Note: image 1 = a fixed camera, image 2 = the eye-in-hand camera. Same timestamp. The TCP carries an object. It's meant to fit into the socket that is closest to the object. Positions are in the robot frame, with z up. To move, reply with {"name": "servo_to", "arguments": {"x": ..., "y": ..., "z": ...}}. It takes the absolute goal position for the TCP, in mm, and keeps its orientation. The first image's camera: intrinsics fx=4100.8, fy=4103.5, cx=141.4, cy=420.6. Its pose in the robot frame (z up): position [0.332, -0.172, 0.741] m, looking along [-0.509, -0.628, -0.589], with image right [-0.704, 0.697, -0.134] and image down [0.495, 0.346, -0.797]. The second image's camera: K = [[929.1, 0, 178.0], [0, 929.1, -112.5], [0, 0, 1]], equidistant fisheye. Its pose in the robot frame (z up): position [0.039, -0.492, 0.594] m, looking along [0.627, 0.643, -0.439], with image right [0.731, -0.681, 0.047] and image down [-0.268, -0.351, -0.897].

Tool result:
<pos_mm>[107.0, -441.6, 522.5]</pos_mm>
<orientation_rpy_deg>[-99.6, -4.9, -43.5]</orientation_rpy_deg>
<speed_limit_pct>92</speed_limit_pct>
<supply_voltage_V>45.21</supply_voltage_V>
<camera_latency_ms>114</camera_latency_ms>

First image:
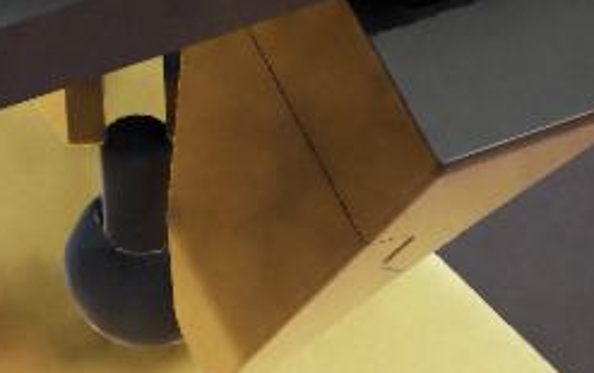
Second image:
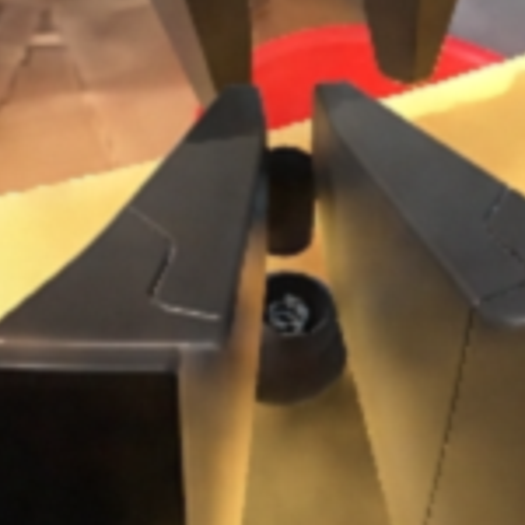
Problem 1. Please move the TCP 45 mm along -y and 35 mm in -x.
{"name": "servo_to", "arguments": {"x": 72.0, "y": -486.6, "z": 522.5}}

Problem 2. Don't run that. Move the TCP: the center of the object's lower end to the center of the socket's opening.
{"name": "servo_to", "arguments": {"x": 101.2, "y": -448.5, "z": 520.0}}
